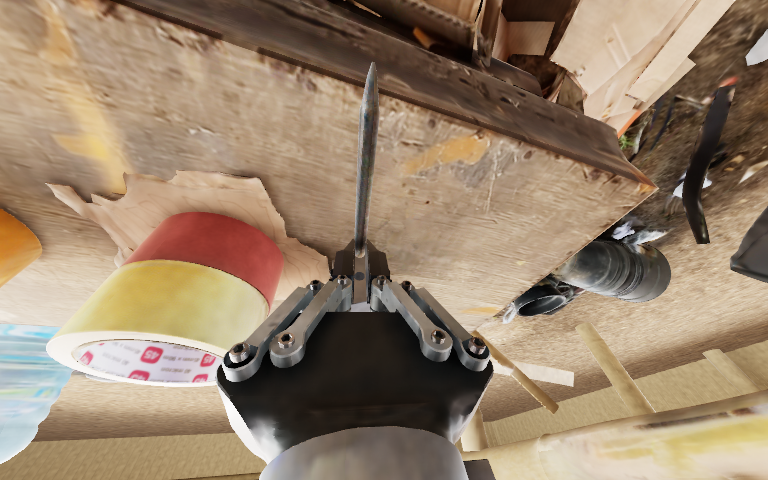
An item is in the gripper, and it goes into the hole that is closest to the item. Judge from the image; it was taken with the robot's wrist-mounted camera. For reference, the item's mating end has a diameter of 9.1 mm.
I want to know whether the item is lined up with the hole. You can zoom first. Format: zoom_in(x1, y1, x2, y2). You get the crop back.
zoom_in(320, 210, 420, 310)
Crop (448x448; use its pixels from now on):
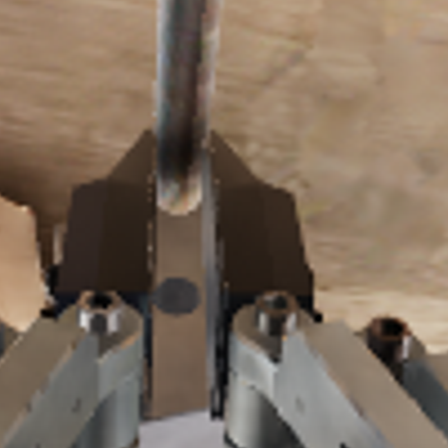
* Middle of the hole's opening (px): [176, 296]
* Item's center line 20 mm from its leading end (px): [181, 131]
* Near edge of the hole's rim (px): [175, 316]
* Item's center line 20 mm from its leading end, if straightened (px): [183, 119]
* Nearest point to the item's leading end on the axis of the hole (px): [186, 190]
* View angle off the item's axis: 34.0°
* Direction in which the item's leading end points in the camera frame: [-0.12, 0.61, 0.79]
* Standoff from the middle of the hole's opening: 32.8 mm

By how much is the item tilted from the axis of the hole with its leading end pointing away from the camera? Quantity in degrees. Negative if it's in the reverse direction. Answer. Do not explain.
7.6

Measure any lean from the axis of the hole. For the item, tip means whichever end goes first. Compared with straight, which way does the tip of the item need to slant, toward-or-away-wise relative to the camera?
Toward the camera
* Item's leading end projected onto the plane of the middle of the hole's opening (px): [168, 302]
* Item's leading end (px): [176, 197]
